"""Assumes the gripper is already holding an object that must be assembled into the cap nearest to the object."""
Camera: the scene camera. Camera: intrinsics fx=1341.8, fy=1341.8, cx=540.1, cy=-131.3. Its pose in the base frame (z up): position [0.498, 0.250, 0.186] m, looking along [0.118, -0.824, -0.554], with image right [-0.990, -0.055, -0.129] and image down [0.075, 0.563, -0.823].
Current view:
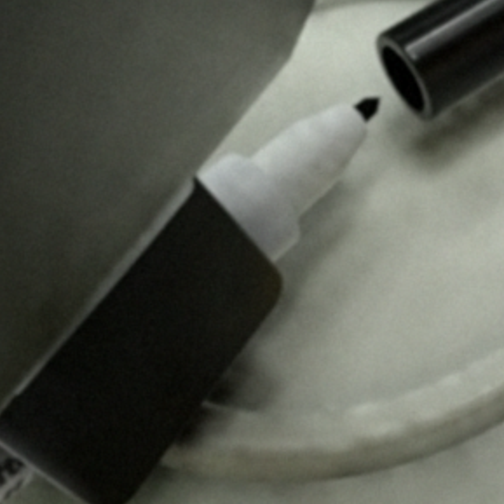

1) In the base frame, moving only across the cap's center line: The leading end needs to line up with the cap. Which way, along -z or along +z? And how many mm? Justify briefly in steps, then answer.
Move down in the image ≈ -0.4 mm, along [-0.46, 0.52, -0.72]
Move farther from the camera ≈ -0.2 mm, along [0.47, -0.55, -0.69]
z: -0.4 × -0.72 + -0.2 × -0.69 = 0.4 mm
So: 0.4 mm +z

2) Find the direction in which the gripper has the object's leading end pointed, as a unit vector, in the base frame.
[-0.56, -0.82, -0.04]

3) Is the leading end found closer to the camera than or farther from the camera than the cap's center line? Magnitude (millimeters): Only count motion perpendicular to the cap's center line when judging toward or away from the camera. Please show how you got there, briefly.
Leading end at [381, 96], cap at [403, 78]
Gap along the axis ≈ 2.8 mm
Pushed straight in, it lands at [404, 82]
Its miss has a component of 0.6 px farther from the camera
Scale that way ≈ 3.06 px/mm
Offset = 0.6 / 3.06 = 0.2 mm
So: 0.2 mm farther

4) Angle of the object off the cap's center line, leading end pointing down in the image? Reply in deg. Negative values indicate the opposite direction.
-8

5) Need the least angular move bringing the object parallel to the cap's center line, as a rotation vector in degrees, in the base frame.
[-2, 2, -14]

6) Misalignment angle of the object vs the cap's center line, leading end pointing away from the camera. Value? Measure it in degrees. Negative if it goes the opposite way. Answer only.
12

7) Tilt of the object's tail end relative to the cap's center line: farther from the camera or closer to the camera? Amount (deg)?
12 degrees closer

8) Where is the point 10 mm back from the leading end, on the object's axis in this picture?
[307, 158]

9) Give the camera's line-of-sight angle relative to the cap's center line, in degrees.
73

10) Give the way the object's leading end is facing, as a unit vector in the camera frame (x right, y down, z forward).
[0.61, -0.47, 0.64]

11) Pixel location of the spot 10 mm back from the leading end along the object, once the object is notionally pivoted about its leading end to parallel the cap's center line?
[292, 150]

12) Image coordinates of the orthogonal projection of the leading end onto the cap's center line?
[379, 92]

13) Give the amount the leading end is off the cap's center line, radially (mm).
0.4
